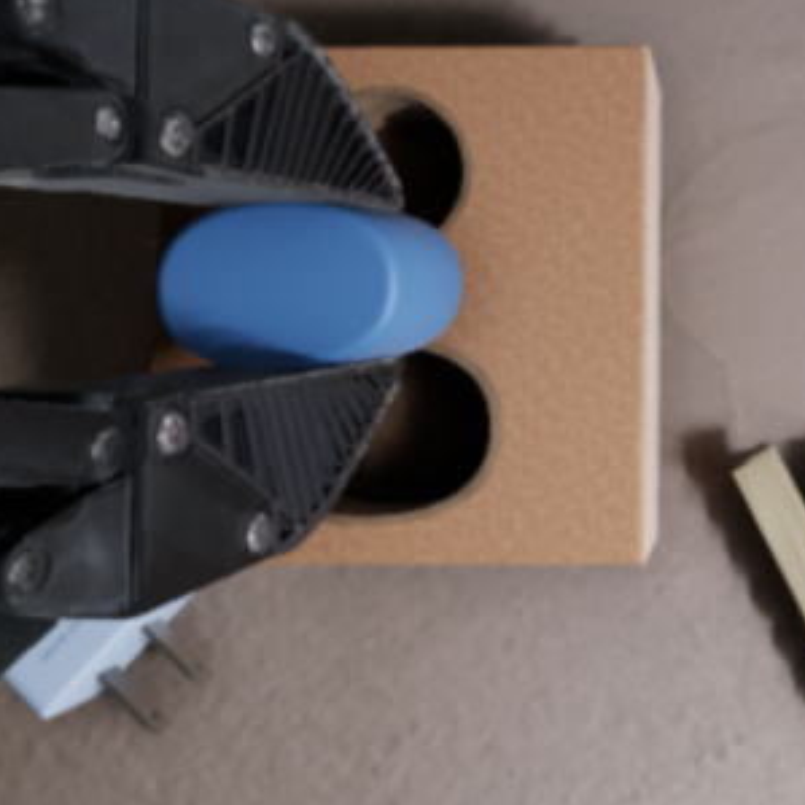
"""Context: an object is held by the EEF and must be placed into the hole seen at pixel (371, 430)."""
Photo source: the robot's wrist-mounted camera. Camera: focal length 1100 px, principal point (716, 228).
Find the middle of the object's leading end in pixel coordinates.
(352, 284)

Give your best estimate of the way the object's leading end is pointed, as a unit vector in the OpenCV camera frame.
[0.04, 0.05, 1.00]

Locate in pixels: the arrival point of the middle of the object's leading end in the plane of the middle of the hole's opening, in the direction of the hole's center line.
(361, 286)

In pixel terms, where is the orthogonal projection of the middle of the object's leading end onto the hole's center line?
(362, 431)

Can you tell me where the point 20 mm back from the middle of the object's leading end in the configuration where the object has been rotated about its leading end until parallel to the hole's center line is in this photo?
(311, 274)

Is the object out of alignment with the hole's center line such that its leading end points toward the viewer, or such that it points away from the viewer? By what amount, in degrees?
1° toward

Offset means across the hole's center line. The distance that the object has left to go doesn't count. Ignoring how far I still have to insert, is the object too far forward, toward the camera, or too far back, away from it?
It's too far back.

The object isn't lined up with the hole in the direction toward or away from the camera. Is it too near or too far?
Too far

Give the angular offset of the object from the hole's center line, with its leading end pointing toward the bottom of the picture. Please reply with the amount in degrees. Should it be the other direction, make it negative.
-5

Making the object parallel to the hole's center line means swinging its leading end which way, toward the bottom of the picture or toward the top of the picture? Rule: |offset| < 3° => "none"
Down
